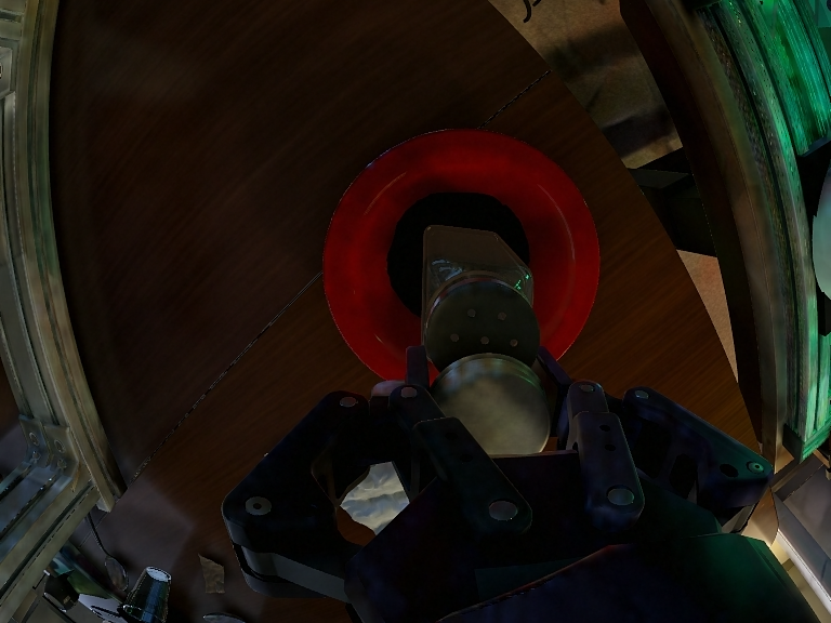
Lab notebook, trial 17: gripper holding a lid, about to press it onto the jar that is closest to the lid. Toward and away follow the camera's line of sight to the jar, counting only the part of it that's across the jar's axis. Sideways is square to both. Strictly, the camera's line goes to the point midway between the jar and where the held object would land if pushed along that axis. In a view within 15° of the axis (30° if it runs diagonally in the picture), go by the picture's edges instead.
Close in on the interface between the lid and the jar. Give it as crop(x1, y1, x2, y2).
crop(310, 220, 680, 590)
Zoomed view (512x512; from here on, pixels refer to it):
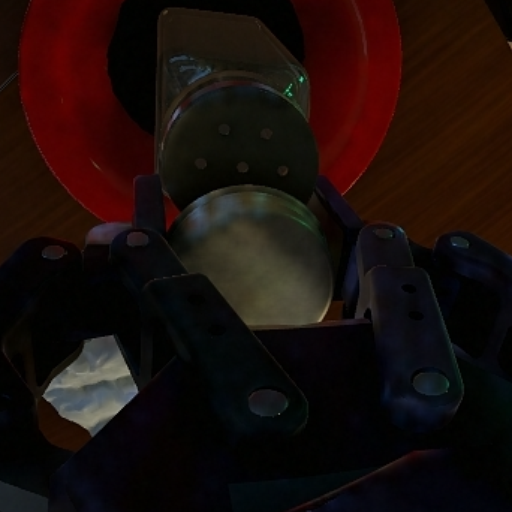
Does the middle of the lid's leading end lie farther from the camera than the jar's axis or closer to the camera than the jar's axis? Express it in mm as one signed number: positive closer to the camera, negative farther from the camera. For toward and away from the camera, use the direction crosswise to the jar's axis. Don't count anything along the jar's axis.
-24.5
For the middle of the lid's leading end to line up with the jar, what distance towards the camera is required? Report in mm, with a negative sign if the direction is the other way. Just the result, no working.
24.5
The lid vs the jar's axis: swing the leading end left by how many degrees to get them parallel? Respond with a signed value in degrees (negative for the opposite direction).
-1
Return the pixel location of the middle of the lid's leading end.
(245, 265)
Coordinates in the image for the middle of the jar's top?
(242, 168)
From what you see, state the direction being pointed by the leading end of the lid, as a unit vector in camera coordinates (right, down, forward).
[-0.02, -0.31, 0.95]
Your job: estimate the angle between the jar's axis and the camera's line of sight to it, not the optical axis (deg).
25 deg
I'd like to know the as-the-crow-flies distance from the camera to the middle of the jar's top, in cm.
14.5 cm
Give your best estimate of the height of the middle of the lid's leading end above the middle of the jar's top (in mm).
5.6 mm
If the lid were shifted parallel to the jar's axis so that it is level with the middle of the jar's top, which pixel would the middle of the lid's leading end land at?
(242, 254)
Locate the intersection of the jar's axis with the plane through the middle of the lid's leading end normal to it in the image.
(246, 177)
